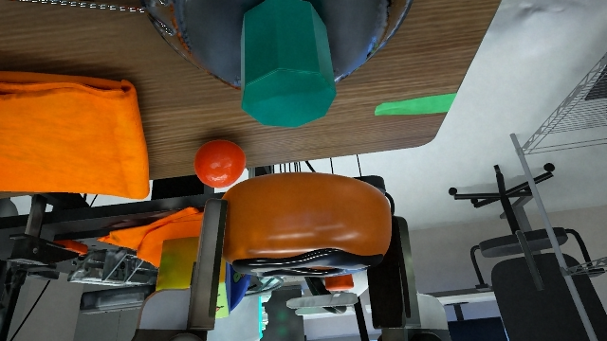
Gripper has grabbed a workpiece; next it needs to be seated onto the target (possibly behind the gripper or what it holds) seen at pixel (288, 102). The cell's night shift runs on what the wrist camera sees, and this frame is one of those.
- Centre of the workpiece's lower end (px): (304, 194)
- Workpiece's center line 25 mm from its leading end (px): (303, 263)
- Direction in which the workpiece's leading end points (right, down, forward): [0.02, -0.93, 0.37]
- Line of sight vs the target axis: 53 degrees
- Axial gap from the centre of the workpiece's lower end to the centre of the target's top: 40.0 mm
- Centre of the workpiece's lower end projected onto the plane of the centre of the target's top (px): (296, 107)

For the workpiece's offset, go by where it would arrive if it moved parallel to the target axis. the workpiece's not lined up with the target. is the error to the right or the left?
to the right

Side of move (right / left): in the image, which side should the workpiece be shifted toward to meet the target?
Left

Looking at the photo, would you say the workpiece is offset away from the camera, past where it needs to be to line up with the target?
Yes

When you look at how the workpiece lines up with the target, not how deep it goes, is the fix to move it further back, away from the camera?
No

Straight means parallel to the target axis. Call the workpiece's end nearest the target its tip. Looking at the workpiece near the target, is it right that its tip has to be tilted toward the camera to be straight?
No

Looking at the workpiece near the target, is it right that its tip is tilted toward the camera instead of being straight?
Yes

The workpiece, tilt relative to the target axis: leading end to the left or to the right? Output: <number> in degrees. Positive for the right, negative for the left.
6

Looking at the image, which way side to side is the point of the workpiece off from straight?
Right
